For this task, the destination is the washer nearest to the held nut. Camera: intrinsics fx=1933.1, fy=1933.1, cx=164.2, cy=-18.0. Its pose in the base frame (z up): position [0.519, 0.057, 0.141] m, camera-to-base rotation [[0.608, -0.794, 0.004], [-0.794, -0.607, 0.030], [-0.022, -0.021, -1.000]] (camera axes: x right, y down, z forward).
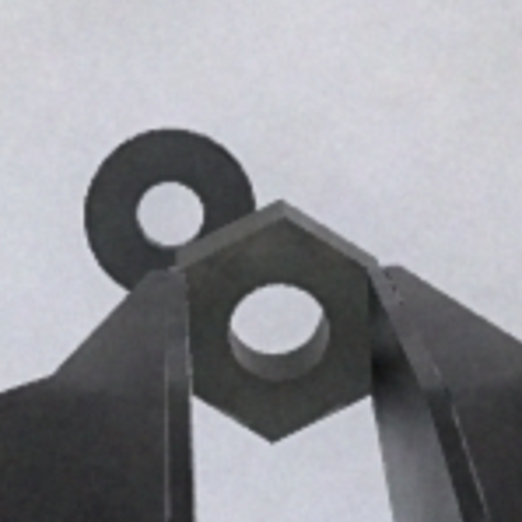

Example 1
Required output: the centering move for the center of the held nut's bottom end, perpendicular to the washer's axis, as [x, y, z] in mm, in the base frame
[0.0, 9.4, 0.0]

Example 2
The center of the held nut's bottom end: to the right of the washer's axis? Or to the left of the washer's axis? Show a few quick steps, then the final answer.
Leading end at (273, 305), washer at (169, 216)
Gap along the axis ≈ 5.9 mm
Pushed straight on, it lands at (271, 293)
Its miss has a component of 101.1 px right
Scale that way ≈ 13.46 px/mm
Offset = 101.1 / 13.46 = 7.5 mm
So: Right

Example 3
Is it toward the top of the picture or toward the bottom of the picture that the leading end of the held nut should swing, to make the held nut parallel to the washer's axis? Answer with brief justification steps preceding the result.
Leading end at (273, 305)
10 mm back along its center line: (282, 352)
If it were straight, that would be at (279, 327)
The difference has a component of 25.6 px toward the bottom of the picture
At about 15.2 px/mm, that's 25.6 / 15.2 = 1.7 mm
Its back end leans asin(1.7 / 10) = 10° that way, so its leading end points toward the top of the picture
So: Down

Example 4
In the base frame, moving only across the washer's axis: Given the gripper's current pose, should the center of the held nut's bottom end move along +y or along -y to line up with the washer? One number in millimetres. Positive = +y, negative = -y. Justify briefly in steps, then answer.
Move right ≈ -7.5 mm, along [0.61, -0.79, 0.00]
Move toward the bottom of the picture ≈ -5.7 mm, along [-0.79, -0.61, 0.00]
y: -7.5 × -0.79 + -5.7 × -0.61 = 9.4 mm
So: +9.4

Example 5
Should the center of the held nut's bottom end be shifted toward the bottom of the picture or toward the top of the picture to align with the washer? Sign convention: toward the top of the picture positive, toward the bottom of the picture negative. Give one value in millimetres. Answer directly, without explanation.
+5.7

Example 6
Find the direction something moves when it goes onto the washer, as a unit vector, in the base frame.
[0.00, 0.00, -1.00]
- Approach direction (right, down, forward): [0.02, 0.02, 1.00]
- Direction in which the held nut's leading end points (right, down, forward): [0.00, -0.15, 0.99]
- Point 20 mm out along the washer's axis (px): (163, 247)
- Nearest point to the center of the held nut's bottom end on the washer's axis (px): (168, 224)
